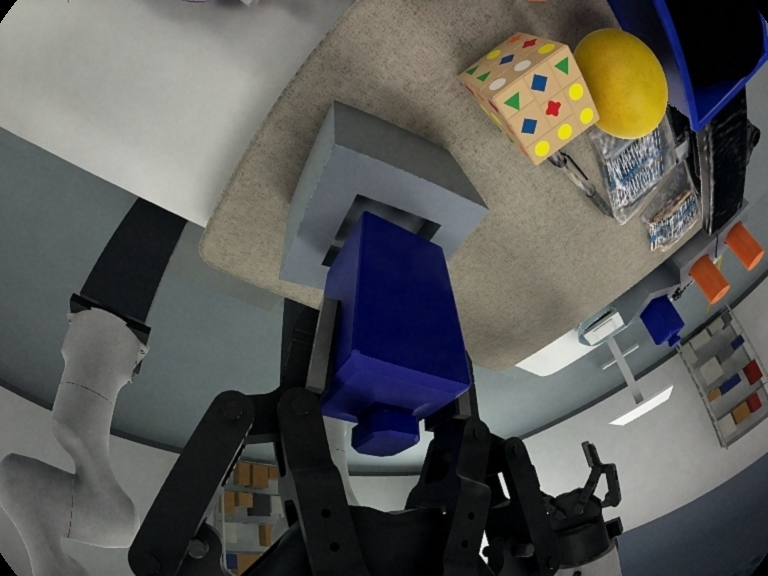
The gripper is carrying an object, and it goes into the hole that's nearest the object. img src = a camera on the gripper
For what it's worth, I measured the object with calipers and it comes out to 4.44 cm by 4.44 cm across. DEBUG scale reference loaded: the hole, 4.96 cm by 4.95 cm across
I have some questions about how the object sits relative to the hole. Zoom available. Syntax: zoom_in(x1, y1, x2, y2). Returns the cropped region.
zoom_in(200, 80, 610, 490)
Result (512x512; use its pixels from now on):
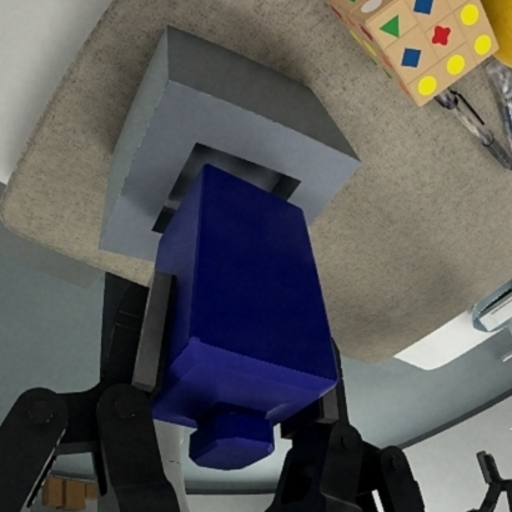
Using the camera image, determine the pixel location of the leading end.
(228, 225)
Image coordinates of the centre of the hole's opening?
(224, 205)
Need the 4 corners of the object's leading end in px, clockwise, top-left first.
(205, 160), (304, 208), (247, 276), (158, 241)
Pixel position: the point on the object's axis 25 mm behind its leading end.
(229, 267)
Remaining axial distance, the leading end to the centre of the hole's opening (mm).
11.8 mm
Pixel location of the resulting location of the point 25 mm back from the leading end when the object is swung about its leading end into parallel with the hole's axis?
(238, 271)
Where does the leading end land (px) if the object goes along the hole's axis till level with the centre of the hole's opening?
(225, 206)
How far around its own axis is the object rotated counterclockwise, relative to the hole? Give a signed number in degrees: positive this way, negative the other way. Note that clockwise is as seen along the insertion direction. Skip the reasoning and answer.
-2
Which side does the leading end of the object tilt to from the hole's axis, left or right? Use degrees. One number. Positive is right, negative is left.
7
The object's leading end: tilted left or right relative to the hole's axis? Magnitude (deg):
7° right
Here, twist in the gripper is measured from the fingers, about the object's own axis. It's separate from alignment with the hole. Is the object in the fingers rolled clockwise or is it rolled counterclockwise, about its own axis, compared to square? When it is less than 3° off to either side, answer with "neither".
Clockwise
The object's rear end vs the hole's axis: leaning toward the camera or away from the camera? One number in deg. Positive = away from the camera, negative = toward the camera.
-6
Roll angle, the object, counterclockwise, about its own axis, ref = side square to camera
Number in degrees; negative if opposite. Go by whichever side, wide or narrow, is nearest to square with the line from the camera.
-30
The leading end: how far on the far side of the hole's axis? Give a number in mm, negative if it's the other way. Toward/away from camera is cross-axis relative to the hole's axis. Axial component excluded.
0.4
